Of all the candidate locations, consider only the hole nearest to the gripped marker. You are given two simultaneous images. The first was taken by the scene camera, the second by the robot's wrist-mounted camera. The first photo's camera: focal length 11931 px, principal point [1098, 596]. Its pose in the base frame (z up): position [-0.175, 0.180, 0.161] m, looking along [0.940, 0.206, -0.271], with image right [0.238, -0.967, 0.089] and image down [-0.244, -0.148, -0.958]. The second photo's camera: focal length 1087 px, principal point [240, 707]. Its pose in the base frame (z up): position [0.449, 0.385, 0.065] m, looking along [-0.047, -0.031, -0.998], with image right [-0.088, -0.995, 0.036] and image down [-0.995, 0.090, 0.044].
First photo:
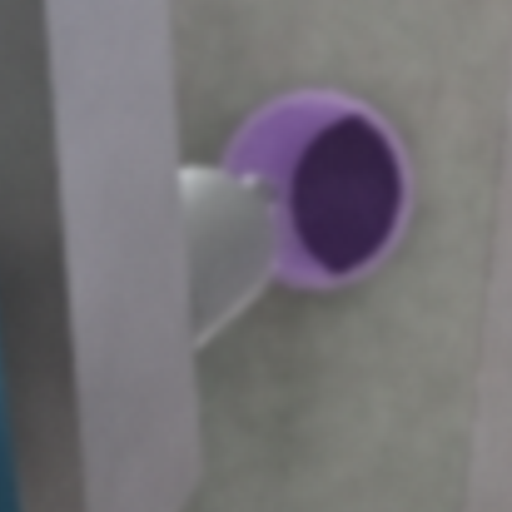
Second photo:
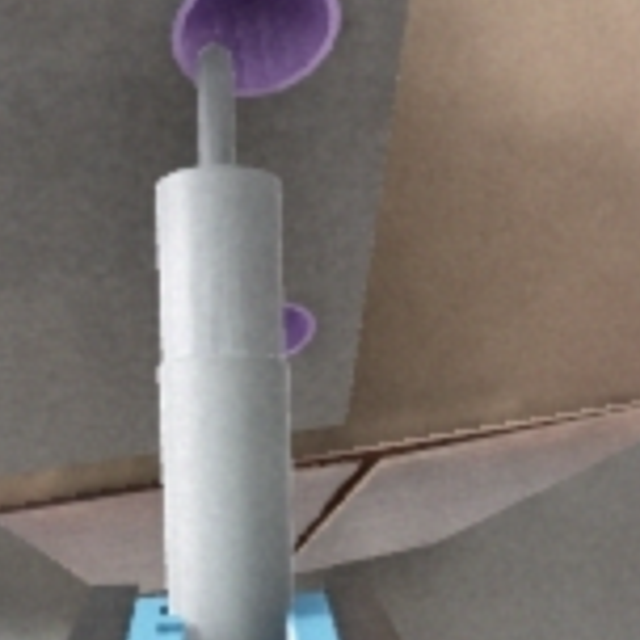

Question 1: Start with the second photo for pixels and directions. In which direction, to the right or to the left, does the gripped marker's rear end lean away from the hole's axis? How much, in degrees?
9° left
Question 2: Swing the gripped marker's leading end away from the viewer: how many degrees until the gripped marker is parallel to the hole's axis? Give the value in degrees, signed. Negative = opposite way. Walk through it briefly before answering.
If it were straight, the gripped marker would be seen about 47° from end-on
It's seen about 67° from end-on
Its rear end leans 67 - 47 = 20° away from the viewer, so its leading end points toward the viewer
So: +20
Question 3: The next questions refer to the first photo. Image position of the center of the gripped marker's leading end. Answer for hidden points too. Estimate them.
[264, 189]
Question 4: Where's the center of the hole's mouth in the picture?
[314, 189]
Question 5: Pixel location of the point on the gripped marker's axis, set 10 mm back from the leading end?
[203, 241]
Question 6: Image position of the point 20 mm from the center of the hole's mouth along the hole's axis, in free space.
[239, 180]
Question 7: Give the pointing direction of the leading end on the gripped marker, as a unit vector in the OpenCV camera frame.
[0.30, -0.34, 0.89]
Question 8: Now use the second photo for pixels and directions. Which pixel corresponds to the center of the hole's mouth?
[256, 32]
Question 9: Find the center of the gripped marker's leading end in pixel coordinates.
[214, 44]
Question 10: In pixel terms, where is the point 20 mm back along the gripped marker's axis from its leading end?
[223, 338]
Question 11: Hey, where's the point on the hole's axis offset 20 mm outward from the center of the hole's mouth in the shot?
[301, 284]
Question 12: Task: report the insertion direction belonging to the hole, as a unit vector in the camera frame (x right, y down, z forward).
[-0.15, -0.97, 0.20]
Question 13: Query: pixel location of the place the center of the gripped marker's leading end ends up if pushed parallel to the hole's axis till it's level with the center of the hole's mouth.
[213, 42]
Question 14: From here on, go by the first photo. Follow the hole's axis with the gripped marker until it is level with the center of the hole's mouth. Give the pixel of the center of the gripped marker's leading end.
[265, 189]
